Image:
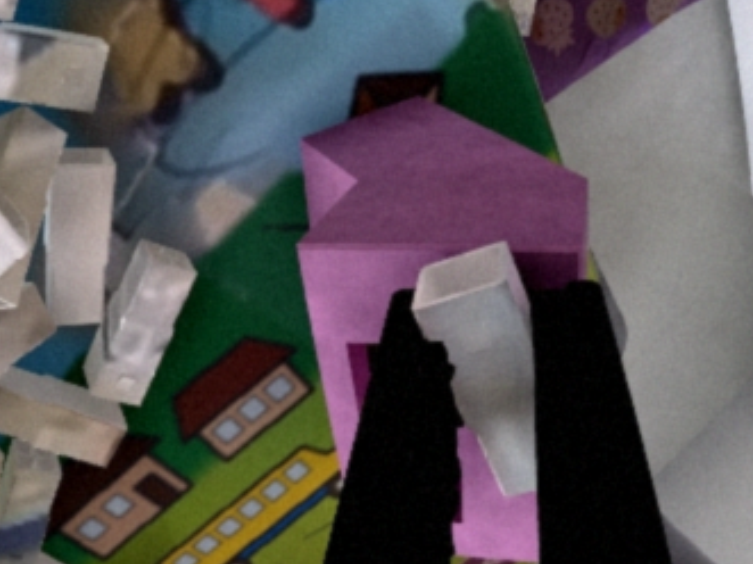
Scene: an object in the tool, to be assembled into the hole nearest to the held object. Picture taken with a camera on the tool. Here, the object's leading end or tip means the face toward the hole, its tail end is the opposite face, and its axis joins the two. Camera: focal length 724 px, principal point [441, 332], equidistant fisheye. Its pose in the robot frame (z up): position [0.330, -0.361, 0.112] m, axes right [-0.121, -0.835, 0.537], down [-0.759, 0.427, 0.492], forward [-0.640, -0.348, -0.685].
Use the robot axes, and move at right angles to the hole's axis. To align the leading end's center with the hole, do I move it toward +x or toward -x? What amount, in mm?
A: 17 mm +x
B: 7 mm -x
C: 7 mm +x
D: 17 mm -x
D
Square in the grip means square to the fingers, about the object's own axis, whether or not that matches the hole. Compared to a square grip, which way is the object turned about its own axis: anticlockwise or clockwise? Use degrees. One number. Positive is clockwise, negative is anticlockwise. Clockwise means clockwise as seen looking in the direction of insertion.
-16.3
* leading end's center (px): [503, 353]
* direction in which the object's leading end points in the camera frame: [0.07, -0.51, 0.86]
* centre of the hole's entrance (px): [410, 440]
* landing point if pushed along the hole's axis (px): [508, 335]
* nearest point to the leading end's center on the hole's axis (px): [402, 459]
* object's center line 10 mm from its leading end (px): [503, 406]
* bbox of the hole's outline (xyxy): [346, 342, 466, 523]
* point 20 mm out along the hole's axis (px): [367, 547]
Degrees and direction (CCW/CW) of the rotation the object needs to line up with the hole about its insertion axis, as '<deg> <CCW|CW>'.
16.7 CW
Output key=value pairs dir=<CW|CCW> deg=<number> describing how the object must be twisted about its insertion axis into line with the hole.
dir=CW deg=16.7
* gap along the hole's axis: 4 mm
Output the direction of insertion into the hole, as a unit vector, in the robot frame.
[-0.18, -0.68, -0.71]
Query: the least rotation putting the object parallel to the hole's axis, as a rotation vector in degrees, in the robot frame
[-8, 2, 0]
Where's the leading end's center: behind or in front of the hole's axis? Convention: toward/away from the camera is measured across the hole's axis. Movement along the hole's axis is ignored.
in front
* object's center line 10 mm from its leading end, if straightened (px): [489, 404]
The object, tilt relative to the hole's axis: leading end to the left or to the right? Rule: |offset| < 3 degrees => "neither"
left
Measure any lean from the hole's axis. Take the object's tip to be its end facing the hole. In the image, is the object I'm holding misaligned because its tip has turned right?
No
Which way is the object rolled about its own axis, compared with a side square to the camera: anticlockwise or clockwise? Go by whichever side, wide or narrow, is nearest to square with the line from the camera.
anticlockwise
